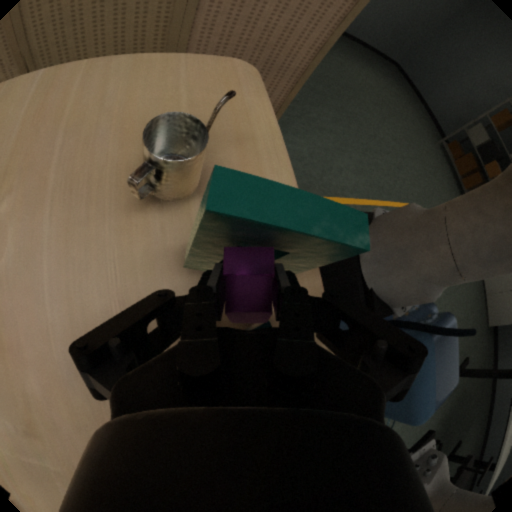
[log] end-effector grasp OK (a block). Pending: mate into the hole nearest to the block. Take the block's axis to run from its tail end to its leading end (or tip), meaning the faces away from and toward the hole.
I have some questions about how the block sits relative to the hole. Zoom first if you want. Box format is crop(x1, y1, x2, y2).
crop(150, 200, 300, 350)
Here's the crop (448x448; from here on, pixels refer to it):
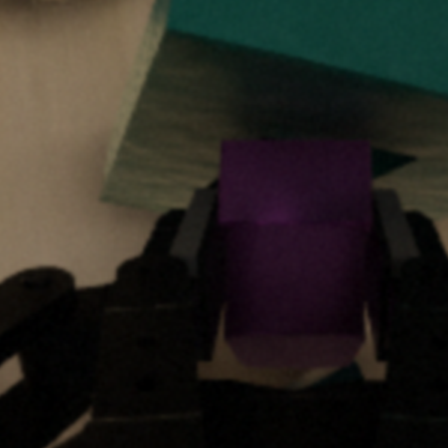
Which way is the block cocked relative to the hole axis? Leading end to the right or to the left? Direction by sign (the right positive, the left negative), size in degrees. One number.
-5
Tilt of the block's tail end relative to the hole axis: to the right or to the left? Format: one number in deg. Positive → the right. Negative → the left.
5
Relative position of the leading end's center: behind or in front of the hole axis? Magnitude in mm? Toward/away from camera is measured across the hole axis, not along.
Unclear from this view: somewhere between 17.0 mm in front and 3.0 mm in front. A closer look or another angle would help.
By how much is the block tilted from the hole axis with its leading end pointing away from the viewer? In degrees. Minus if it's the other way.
7
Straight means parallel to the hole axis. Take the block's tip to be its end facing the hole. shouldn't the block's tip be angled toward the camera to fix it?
yes
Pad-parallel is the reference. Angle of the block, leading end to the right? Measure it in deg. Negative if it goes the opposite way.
0
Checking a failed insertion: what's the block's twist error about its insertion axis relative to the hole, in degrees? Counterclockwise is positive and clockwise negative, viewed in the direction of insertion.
20°
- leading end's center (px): [295, 193]
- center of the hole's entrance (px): [298, 175]
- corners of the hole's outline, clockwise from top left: [205, 188], [272, 127], [420, 157], [315, 207]
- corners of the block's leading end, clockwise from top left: [220, 138], [370, 139], [349, 231], [242, 231]
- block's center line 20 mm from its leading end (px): [295, 273]
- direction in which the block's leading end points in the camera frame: [-0.01, -0.93, 0.38]
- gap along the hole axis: 7.7 mm
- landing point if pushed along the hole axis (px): [298, 162]
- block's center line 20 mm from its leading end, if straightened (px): [287, 274]
